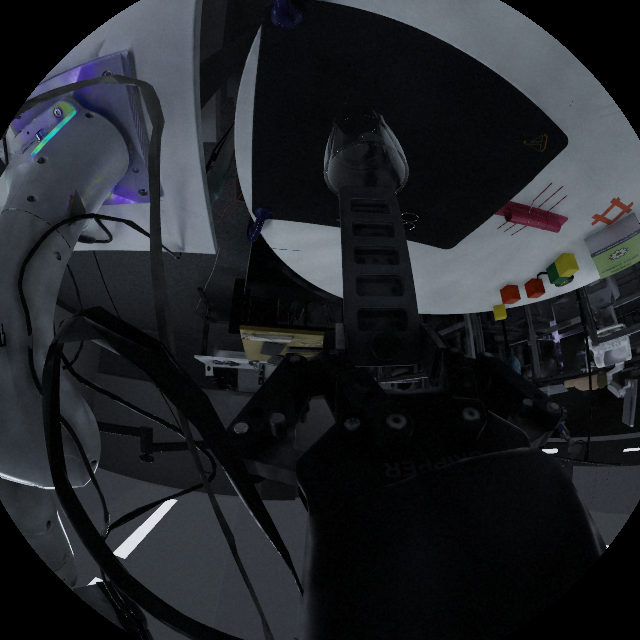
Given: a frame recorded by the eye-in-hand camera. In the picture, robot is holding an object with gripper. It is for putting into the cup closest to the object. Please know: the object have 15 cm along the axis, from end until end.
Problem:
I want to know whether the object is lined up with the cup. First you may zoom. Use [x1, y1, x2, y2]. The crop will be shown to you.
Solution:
[280, 100, 590, 410]
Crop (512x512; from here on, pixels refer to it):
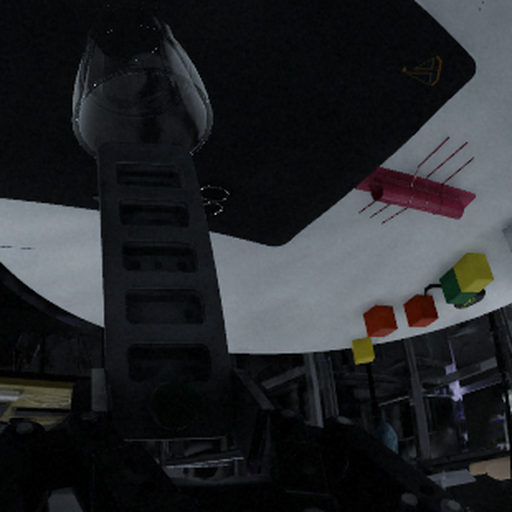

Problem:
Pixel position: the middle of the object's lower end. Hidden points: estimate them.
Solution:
(143, 145)

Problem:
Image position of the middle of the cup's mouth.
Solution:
(142, 124)

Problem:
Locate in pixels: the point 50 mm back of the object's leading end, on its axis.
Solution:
(154, 217)

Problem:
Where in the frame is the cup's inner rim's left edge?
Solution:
(79, 133)

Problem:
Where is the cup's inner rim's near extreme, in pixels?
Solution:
(134, 73)

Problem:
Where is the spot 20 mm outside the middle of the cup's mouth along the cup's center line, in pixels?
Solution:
(146, 148)

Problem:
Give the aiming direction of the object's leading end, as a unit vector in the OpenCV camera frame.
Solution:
[0.01, -0.95, 0.31]

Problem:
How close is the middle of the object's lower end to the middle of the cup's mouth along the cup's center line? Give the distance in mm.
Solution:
17 mm

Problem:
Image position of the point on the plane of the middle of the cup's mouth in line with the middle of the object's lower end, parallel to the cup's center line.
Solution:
(140, 125)

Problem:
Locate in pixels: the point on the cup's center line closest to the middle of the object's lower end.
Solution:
(146, 144)

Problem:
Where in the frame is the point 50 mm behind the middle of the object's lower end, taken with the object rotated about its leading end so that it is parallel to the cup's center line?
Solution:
(153, 218)

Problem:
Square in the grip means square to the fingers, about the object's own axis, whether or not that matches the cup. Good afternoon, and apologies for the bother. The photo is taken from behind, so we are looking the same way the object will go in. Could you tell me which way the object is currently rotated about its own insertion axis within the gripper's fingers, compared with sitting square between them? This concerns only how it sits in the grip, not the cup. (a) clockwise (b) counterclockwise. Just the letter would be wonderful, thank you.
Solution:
a

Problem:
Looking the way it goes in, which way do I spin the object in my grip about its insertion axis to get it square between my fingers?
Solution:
Counterclockwise

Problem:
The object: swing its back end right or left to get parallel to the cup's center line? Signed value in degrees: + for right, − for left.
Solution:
-0.4
